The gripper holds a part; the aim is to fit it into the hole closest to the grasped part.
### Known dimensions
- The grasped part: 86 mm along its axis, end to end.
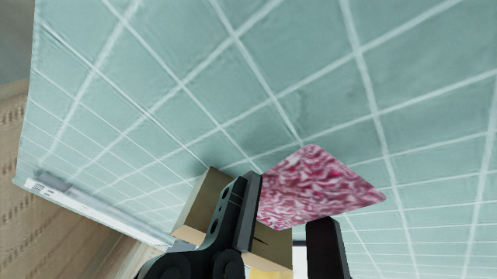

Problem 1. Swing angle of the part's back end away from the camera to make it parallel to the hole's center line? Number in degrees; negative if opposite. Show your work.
Leading end at (250, 217)
50 mm back along its center line: (296, 197)
If it were straight, that would be at (296, 196)
The difference has a component of 0.2 px away from the camera
At about 1.0 px/mm, that's 0.2 / 1.0 = 0.2 mm
Its back end leans asin(0.2 / 50) = 0° that way
Answer: 0
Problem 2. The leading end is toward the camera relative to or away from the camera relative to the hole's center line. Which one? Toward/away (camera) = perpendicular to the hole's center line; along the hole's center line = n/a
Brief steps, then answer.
Leading end at (250, 217), hole at (242, 232)
Gap along the axis ≈ 21.6 mm
Pushed straight in, it lands at (236, 223)
Its miss has a component of 2.7 px toward the camera
Scale that way ≈ 0.98 px/mm
Offset = 2.7 / 0.98 = 2.8 mm
Answer: toward
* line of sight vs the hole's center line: 33°
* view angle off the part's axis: 37°
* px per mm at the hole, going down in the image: 1.3
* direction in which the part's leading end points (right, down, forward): [-0.56, 0.54, 0.63]
